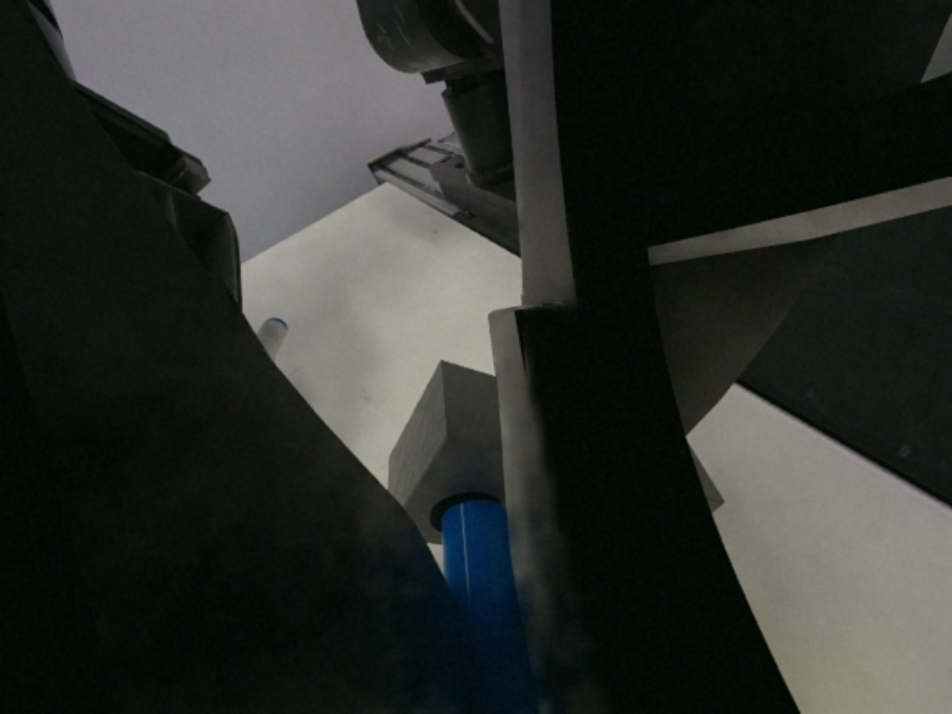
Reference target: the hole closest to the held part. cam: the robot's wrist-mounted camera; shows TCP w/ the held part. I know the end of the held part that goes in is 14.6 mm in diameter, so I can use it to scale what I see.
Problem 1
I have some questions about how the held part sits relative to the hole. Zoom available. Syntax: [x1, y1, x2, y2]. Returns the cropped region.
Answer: [240, 344, 610, 714]
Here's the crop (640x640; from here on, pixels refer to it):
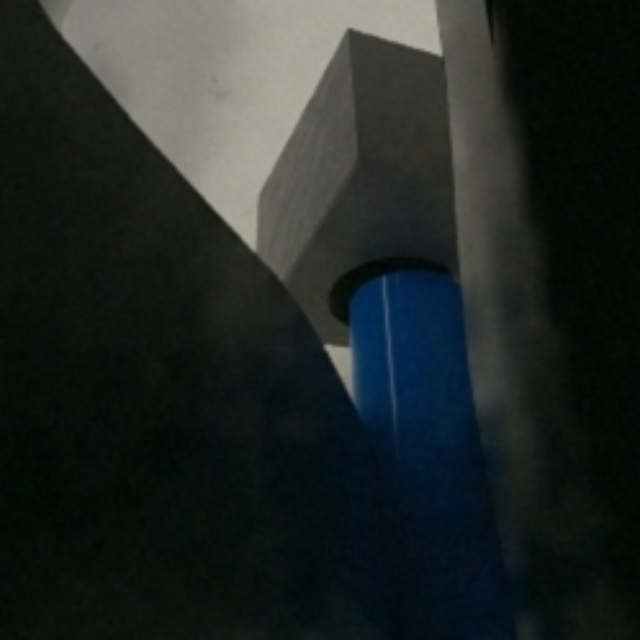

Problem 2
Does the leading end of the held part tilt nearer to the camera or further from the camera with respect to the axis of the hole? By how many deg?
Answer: 3 degrees nearer

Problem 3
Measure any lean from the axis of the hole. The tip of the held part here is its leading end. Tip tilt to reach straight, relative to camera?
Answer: 3° away from the camera.

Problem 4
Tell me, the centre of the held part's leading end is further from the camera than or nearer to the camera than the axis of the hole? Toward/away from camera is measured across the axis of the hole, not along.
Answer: Nearer

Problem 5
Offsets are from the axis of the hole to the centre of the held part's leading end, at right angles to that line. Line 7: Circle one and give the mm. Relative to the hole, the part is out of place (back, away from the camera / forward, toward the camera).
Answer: Forward, toward the camera, 3 mm

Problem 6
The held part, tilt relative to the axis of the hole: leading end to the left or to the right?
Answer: Right

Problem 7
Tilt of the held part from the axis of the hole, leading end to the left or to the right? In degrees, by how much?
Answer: 2 degrees right

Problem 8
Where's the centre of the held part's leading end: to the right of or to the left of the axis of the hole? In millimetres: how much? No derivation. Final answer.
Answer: 2 mm right

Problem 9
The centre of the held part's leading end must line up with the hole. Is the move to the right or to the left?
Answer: Left

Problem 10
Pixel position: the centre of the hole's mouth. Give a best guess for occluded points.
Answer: [393, 296]

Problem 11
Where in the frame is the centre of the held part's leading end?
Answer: [407, 299]

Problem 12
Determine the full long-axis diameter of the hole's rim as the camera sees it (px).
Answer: 132

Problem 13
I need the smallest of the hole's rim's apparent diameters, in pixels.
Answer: 75

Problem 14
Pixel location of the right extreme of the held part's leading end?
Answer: [464, 293]

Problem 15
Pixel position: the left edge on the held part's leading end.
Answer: [349, 305]

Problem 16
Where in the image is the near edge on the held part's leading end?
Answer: [403, 268]

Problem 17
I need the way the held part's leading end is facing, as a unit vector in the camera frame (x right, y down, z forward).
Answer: [-0.08, -0.66, 0.74]

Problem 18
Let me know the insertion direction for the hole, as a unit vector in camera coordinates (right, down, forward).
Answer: [-0.11, -0.61, 0.78]

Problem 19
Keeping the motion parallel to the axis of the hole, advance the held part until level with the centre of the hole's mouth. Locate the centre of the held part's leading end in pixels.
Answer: [405, 282]

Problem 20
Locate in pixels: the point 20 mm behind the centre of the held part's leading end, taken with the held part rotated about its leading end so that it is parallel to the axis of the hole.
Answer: [427, 471]
